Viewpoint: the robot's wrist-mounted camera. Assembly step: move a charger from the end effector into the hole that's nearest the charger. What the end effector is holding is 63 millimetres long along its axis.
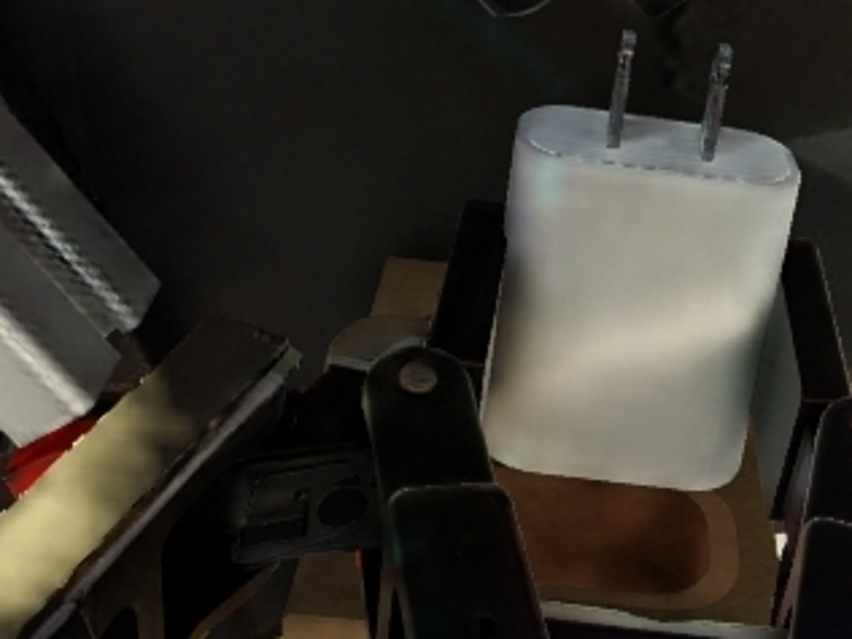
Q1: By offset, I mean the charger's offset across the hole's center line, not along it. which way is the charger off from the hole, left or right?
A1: right
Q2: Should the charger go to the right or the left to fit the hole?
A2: It should go to the left.
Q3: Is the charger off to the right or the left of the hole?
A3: It's off to the right.
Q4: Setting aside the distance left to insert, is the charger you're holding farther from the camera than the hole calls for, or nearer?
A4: Farther
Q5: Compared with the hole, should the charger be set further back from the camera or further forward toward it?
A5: Further forward
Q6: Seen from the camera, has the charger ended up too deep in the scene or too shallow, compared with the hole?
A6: Too deep
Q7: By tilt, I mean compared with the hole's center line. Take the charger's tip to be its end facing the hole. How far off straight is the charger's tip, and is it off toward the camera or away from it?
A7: 7°, toward the camera
